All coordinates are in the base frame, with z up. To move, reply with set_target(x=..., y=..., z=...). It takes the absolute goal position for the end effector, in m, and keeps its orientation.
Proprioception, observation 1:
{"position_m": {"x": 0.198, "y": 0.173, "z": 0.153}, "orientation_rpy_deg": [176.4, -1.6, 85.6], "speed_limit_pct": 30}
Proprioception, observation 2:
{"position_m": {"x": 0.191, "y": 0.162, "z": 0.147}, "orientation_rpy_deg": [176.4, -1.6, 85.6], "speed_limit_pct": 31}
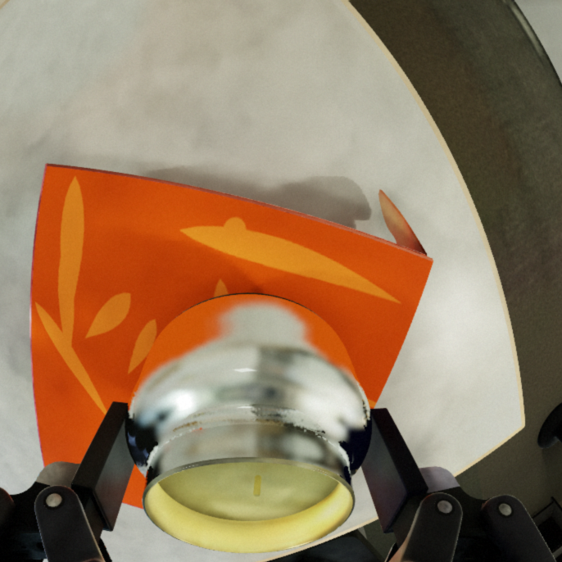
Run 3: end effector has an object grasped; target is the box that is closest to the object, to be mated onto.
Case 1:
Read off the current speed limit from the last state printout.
31%

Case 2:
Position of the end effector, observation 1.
{"x": 0.198, "y": 0.173, "z": 0.153}

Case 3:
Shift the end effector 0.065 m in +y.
set_target(x=0.191, y=0.227, z=0.147)

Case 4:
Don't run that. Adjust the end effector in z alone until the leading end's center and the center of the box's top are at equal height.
set_target(x=0.191, y=0.162, z=0.121)
